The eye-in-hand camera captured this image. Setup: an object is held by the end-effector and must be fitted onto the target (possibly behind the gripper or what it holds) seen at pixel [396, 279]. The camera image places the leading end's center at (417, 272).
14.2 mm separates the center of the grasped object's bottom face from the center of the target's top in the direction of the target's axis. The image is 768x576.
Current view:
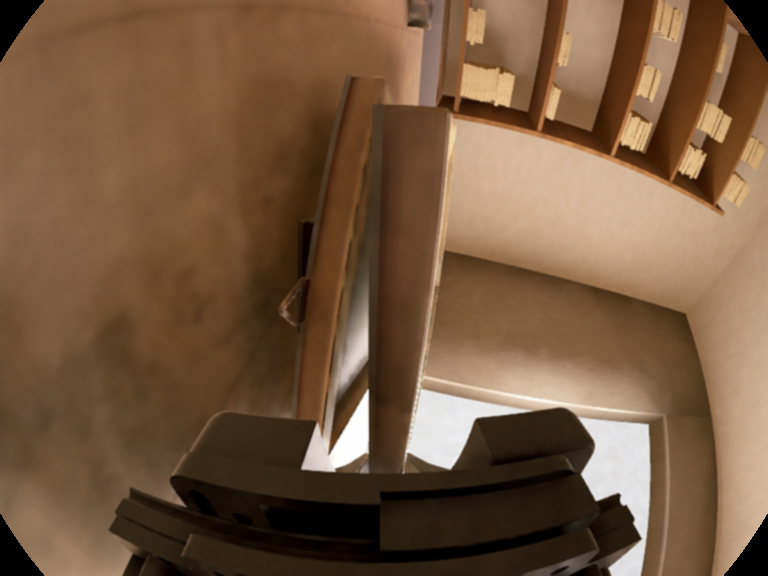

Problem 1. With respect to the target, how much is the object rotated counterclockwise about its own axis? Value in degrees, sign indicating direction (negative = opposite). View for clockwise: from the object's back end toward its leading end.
21.3
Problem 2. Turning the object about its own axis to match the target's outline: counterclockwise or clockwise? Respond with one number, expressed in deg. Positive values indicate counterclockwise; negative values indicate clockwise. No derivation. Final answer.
-21.3
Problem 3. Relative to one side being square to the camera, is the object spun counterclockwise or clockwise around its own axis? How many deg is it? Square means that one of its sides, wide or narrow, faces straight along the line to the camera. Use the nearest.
counterclockwise, 27.2°
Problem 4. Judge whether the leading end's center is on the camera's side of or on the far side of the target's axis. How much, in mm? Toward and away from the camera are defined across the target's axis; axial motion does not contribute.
Unclear from this view: probably between 32 mm to the camera's side and 12 mm to the camera's side. I'd look again from closer, or from another side.
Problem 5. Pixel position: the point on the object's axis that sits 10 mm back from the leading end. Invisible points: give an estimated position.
(433, 274)
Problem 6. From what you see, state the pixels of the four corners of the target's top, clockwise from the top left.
(385, 73), (429, 188), (398, 341), (316, 490)
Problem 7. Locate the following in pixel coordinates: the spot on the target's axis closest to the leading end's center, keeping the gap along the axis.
(416, 283)
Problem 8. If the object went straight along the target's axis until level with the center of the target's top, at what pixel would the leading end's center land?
(394, 267)
